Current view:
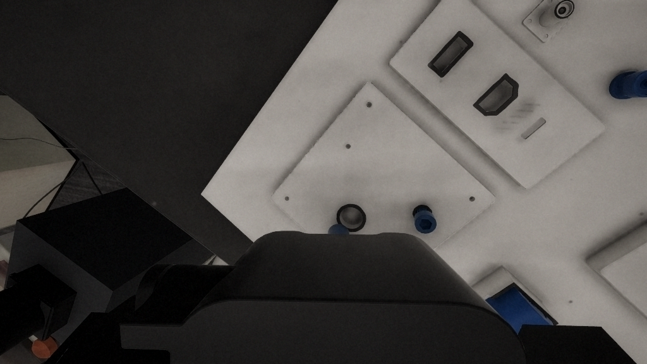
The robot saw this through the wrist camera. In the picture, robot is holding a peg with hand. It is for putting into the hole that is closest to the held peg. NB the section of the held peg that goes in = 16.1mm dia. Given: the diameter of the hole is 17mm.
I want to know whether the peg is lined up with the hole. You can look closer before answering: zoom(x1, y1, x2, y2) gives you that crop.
zoom(290, 180, 390, 280)
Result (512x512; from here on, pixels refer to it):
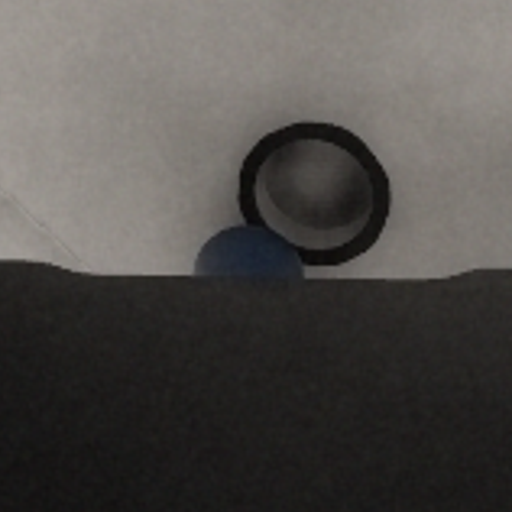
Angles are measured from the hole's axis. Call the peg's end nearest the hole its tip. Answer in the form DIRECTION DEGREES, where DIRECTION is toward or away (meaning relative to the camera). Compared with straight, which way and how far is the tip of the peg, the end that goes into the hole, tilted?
away 7
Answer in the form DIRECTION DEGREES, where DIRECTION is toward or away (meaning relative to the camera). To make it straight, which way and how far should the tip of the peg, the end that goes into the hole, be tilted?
toward 7
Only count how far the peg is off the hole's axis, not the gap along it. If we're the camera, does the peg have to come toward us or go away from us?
toward us
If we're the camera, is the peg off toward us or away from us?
away from us
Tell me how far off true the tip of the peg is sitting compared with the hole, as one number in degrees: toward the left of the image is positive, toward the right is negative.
7°
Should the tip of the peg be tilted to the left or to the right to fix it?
The tip should be tilted to the right.
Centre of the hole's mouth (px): (313, 196)
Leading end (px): (248, 276)
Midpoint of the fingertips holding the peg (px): (233, 357)
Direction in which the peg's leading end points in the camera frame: [0.06, -0.18, 0.98]
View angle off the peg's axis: 21°
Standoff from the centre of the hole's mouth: 3.5 mm
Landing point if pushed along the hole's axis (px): (252, 266)
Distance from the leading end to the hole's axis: 14.6 mm
